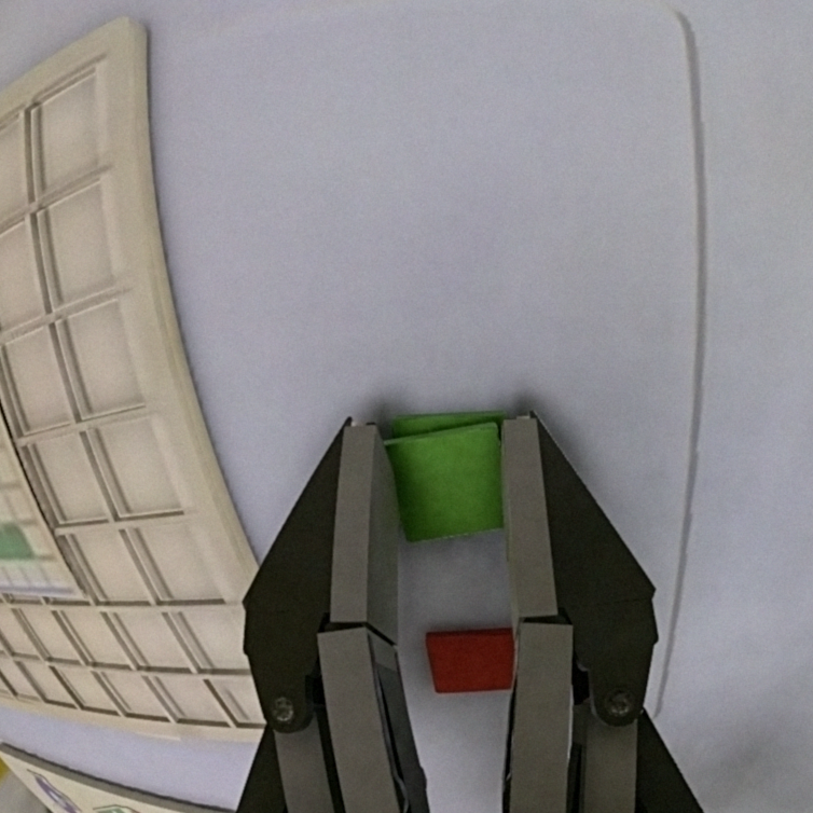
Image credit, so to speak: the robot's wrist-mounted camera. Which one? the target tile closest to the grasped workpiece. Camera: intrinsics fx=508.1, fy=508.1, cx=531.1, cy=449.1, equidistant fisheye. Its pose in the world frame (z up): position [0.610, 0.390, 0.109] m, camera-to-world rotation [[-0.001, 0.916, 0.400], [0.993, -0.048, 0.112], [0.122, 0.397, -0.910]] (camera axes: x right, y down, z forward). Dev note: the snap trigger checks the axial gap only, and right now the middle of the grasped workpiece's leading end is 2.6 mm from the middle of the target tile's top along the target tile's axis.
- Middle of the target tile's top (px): [452, 469]
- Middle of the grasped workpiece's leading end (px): [449, 482]
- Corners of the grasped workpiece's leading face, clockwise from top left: [380, 441], [496, 421], [513, 520], [408, 536]
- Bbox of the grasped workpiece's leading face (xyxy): [380, 421, 513, 536]
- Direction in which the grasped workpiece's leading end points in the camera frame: [-0.11, -0.43, 0.90]
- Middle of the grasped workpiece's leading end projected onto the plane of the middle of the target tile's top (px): [449, 477]
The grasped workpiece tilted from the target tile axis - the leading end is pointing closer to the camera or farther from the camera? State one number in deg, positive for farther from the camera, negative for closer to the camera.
-1.9
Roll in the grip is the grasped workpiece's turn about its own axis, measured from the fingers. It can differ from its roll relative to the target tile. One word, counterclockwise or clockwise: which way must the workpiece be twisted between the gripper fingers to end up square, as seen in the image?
clockwise
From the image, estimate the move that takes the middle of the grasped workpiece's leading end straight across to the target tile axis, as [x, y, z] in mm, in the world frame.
[-1.9, 0.8, 0.0]
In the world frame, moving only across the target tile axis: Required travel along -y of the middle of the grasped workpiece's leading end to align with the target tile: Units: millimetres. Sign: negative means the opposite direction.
-0.8
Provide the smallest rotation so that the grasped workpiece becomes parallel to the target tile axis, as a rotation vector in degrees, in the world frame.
[-1, -2, 0]
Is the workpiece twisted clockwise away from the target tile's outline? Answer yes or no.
No
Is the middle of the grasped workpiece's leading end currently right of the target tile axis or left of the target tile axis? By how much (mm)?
Left, 0.5 mm
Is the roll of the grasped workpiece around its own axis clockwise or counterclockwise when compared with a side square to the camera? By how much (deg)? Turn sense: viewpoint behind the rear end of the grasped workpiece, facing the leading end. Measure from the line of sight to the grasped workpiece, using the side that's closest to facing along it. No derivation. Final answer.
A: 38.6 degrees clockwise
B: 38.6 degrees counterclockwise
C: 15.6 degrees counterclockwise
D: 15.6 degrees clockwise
C
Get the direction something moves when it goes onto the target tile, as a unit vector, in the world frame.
[0.00, 0.00, -1.00]
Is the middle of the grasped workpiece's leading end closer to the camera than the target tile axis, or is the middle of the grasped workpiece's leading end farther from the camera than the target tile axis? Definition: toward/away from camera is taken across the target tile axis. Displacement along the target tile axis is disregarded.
Farther
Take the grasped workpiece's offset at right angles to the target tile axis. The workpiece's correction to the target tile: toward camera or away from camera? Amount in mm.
Toward camera, 2.0 mm.
